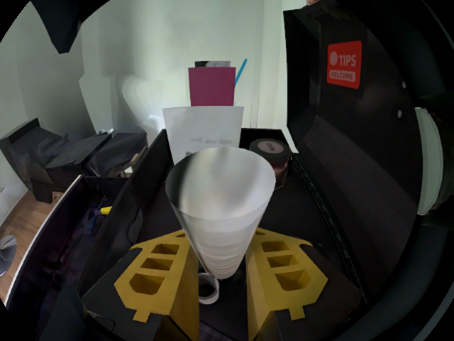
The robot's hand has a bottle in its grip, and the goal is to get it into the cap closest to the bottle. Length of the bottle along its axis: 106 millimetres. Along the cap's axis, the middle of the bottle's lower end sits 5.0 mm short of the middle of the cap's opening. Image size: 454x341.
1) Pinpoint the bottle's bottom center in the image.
(220, 270)

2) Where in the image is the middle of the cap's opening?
(203, 286)

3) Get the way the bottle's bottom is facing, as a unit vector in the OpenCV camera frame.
[-0.03, 0.72, 0.70]

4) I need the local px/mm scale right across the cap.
1.3

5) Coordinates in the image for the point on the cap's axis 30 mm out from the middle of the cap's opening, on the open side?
(199, 272)

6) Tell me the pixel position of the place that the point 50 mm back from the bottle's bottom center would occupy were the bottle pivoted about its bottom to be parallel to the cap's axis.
(219, 235)

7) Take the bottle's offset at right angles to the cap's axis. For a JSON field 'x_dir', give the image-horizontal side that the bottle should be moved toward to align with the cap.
left

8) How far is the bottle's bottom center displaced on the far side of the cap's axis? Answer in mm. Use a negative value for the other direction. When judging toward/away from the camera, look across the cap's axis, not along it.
10.4

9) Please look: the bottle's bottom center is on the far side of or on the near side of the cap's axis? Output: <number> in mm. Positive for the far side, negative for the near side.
10.4

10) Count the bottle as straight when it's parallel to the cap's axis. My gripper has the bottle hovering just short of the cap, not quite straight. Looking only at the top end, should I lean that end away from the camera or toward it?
Away from the camera.

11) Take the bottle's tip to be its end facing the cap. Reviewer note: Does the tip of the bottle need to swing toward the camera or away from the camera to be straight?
The tip needs to swing 9° toward the camera.

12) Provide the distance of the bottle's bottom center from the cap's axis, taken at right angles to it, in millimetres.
18.0 mm
